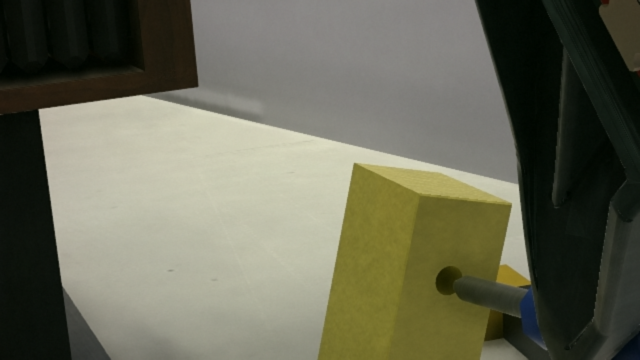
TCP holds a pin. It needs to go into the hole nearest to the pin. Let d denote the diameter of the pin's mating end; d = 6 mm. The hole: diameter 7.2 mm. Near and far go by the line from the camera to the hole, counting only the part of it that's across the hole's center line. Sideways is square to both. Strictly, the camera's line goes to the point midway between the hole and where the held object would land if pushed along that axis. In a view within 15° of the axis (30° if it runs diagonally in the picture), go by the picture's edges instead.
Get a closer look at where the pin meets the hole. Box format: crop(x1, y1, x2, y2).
crop(410, 190, 560, 340)
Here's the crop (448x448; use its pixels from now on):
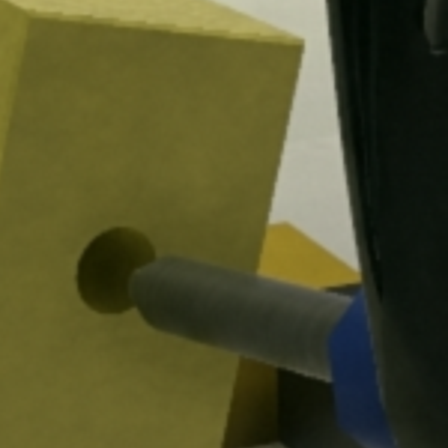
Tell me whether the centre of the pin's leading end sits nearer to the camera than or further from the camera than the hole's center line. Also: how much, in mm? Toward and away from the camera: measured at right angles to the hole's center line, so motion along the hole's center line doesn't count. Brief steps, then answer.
Leading end at (143, 286), hole at (116, 270)
Gap along the axis ≈ 3.8 mm
Pushed straight in, it lands at (119, 271)
Its miss has a component of 2.9 px further from the camera
Scale that way ≈ 10.55 px/mm
Offset = 2.9 / 10.55 = 0.3 mm
So: 0.3 mm further
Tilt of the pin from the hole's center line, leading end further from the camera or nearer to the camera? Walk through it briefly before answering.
If it were straight, the pin would be seen about 35° from end-on
It's seen about 26° from end-on
Its tail end leans 35 - 26 = 9° nearer to the camera, so its leading end points further from the camera
So: Further
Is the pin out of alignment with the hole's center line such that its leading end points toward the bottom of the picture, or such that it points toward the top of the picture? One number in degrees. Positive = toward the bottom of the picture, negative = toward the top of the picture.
7
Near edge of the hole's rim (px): (83, 251)
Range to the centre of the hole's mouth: 27.0 cm
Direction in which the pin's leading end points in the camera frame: [-0.31, -0.03, 0.95]
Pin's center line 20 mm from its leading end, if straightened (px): (281, 367)
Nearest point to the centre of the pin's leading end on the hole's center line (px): (140, 285)
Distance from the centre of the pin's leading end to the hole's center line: 0.3 mm
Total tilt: 12°
